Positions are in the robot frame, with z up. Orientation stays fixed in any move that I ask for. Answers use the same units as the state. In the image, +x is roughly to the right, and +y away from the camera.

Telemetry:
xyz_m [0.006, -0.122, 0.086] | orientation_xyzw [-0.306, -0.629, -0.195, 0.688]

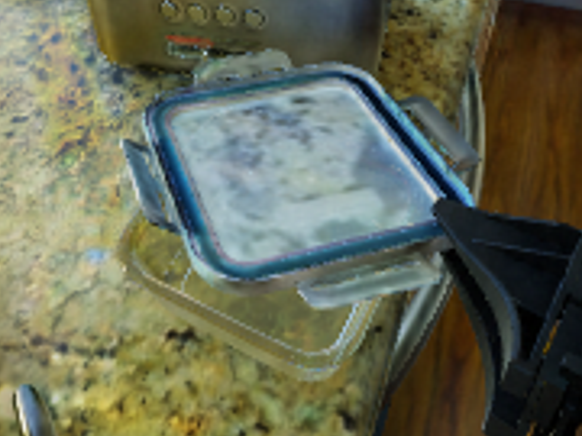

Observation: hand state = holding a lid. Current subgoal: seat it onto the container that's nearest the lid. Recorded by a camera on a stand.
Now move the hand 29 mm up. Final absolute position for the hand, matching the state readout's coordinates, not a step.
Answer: [0.006, -0.122, 0.115]
